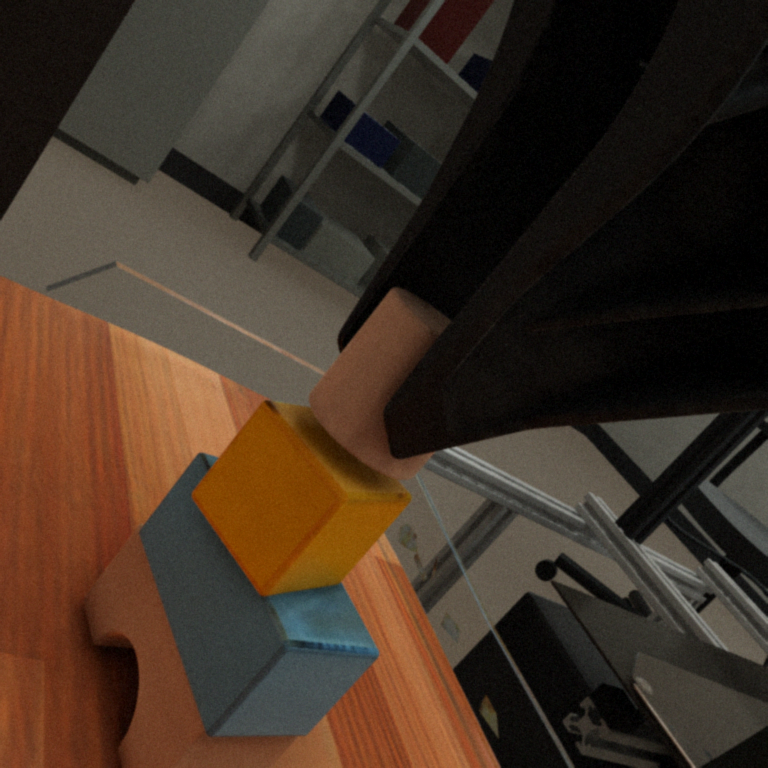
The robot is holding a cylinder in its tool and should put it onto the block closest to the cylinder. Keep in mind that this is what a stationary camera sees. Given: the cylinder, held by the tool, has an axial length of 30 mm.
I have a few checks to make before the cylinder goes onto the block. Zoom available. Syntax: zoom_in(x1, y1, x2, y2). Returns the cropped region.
zoom_in(170, 280, 500, 610)
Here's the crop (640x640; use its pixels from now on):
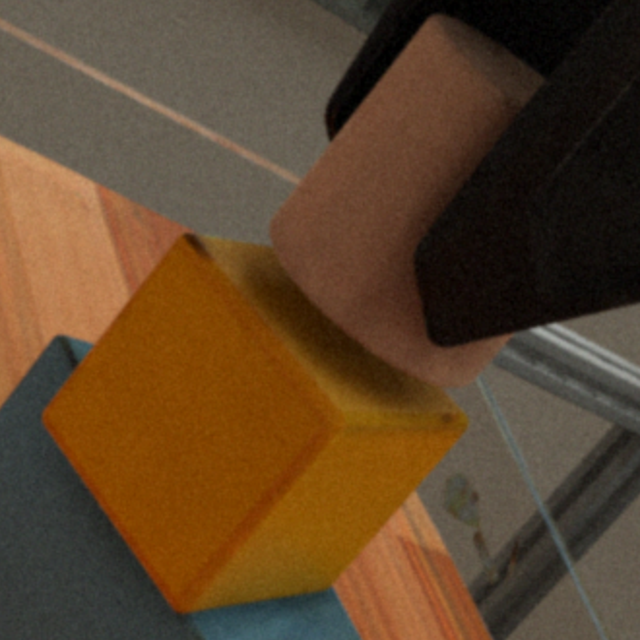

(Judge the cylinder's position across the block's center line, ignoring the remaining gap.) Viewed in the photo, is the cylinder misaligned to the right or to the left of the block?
Right

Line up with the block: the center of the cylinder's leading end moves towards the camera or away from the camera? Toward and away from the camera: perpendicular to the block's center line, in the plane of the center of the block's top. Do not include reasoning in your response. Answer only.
towards

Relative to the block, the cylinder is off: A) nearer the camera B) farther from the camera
B
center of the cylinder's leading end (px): [370, 301]
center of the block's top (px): [333, 327]
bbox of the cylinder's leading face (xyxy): [265, 216, 471, 392]
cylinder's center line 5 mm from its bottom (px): [397, 268]
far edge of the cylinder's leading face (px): [393, 272]
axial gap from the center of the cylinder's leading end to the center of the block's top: 5 mm
